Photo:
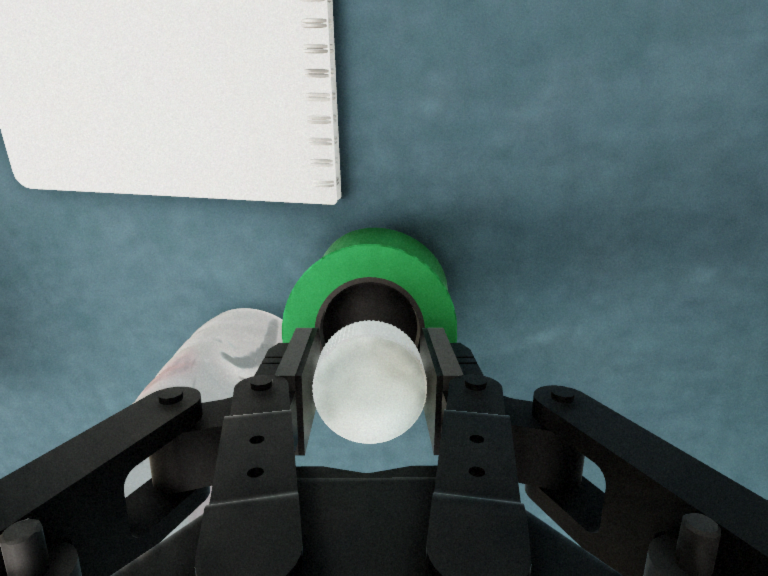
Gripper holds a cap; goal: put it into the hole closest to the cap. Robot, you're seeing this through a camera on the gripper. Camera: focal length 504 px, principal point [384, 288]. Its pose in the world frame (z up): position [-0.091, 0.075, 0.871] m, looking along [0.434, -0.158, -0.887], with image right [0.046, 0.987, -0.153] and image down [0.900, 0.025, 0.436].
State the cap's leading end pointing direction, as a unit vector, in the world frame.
[0.29, -0.18, -0.94]
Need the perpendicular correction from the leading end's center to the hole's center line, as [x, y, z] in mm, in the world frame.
[-8.7, -0.3, -3.5]
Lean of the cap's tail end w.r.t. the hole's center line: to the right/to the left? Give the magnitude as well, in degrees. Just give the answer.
0°
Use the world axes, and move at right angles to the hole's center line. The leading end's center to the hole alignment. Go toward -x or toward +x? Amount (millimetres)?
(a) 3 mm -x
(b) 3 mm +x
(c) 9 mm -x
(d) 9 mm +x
c
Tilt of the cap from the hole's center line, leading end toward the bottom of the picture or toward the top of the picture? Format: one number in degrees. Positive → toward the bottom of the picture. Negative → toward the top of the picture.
-5
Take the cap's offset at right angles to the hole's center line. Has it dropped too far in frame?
Yes
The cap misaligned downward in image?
Yes
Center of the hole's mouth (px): [369, 332]
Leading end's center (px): [370, 371]
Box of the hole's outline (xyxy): [319, 282, 419, 381]
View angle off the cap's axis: 18°
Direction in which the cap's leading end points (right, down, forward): [-0.02, -0.15, 0.99]
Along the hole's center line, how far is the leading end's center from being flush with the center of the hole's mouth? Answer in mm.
Unclear from nearly end-on: about 15 to 33 mm. A look from the side would settle it.
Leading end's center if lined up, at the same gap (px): [369, 341]
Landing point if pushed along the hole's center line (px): [370, 358]
